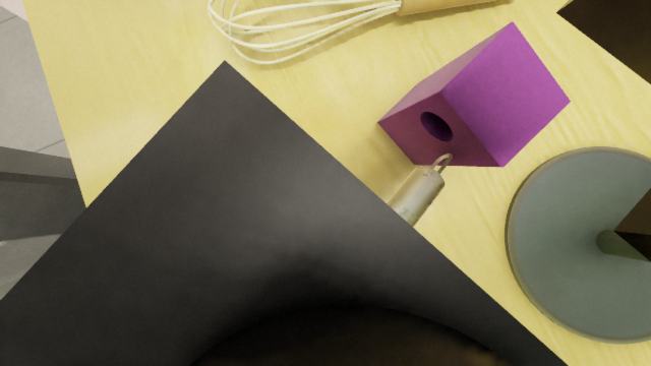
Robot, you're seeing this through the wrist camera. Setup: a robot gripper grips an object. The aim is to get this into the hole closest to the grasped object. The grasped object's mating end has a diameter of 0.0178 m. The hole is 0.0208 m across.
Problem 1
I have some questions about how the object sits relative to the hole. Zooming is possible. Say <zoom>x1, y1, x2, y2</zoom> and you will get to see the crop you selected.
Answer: <zoom>330, 80, 520, 270</zoom>
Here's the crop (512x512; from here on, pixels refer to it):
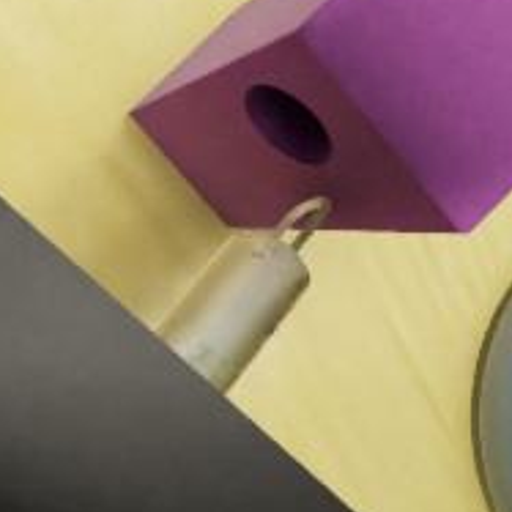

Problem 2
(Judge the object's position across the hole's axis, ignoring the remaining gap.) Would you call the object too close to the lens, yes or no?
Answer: No

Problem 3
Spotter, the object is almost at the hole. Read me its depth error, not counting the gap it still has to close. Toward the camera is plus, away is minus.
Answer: -11.9 mm

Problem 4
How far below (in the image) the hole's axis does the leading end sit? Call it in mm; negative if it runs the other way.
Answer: +14.8

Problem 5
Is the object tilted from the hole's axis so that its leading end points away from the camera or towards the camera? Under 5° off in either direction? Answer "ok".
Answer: Away

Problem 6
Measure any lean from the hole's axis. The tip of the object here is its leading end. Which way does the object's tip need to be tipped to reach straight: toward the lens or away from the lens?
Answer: Toward the lens, by 14.1°.

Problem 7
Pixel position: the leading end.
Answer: (318, 199)

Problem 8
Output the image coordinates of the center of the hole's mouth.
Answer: (286, 126)

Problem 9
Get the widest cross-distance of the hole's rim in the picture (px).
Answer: 108 px

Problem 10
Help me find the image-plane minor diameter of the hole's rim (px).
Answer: 52 px

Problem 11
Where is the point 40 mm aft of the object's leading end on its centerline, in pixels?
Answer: (208, 338)

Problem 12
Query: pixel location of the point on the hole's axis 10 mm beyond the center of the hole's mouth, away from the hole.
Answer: (249, 161)

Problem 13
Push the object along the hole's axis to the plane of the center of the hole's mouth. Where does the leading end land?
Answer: (323, 194)
